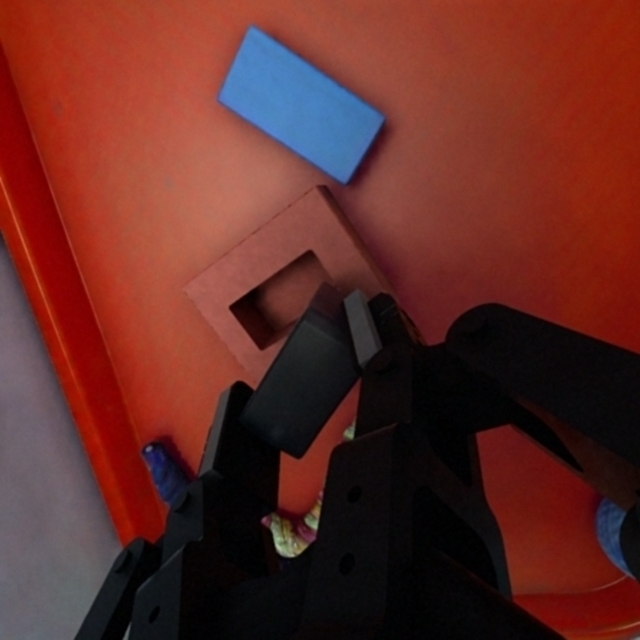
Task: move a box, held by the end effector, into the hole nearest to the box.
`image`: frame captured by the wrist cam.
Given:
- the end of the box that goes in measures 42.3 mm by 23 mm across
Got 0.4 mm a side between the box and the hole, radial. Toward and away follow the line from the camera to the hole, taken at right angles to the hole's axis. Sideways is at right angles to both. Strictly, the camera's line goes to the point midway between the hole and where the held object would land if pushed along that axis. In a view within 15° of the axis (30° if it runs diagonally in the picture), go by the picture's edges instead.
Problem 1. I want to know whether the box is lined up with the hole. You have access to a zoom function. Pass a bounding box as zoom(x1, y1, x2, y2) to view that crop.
zoom(180, 130, 510, 460)
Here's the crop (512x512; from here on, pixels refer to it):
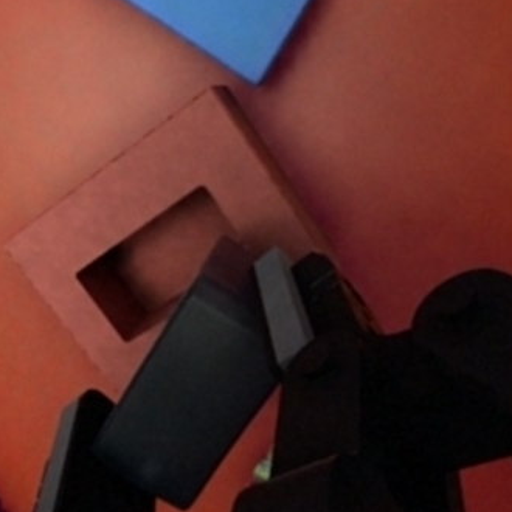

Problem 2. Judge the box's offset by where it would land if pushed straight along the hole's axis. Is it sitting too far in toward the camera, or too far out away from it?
Too far out away from it

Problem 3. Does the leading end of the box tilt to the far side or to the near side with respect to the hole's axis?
far side

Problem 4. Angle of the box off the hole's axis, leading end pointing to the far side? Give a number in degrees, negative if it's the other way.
2

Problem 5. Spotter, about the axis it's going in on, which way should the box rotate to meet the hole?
Clockwise

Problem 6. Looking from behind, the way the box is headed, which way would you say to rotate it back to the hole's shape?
Clockwise.

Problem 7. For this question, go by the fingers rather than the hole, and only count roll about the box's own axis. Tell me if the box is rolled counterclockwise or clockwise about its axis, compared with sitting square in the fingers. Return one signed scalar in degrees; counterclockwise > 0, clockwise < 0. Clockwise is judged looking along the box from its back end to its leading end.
20

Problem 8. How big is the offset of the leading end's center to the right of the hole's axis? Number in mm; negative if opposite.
19.5

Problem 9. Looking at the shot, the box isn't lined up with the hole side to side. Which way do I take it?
Left
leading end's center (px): [218, 328]
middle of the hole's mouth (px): [162, 267]
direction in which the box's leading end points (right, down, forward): [0.13, -0.27, 0.95]
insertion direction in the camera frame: [0.14, -0.30, 0.94]
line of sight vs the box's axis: 20 deg
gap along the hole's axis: 14.9 mm
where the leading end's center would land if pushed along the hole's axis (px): [225, 308]
